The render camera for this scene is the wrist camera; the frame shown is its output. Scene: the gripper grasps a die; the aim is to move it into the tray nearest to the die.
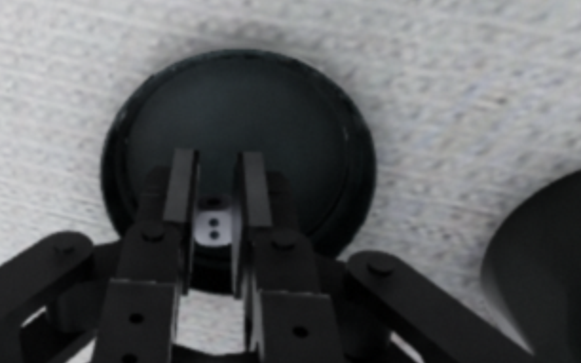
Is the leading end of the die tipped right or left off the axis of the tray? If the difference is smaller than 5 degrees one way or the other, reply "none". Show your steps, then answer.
Leading end at (214, 210)
10 mm back along its center line: (214, 226)
If it were straight, that would be at (213, 226)
The difference has a component of 0.5 px right
At about 3.54 px/mm, that's 0.5 / 3.54 = 0.1 mm
Its tail end leans asin(0.1 / 10) = 1° that way, so its leading end points left
Answer: none
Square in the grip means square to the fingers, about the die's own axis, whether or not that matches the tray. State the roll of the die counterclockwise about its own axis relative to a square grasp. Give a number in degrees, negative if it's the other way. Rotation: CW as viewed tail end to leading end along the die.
6
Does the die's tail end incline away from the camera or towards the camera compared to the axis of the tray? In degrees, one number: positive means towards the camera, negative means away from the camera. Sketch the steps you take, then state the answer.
Leading end at (214, 210)
10 mm back along its center line: (214, 226)
If it were straight, that would be at (213, 226)
The difference has a component of 0.1 px away from the camera
At about 3.05 px/mm, that's 0.1 / 3.05 = 0.0 mm
Its tail end leans asin(0.0 / 10) = 0° that way
Answer: 0
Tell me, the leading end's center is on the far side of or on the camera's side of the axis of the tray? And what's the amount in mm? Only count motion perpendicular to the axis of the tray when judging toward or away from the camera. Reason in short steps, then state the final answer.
Leading end at (214, 210), tray at (232, 186)
Gap along the axis ≈ 3.6 mm
Pushed straight in, it lands at (215, 204)
Its miss has a component of 18.5 px away from the camera
Scale that way ≈ 2.96 px/mm
Offset = 18.5 / 2.96 = 6.2 mm
Answer: Far side, 6.2 mm
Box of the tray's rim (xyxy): [104, 54, 371, 293]
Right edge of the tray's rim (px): (371, 189)
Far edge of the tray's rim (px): (227, 293)
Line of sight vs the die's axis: 28 degrees
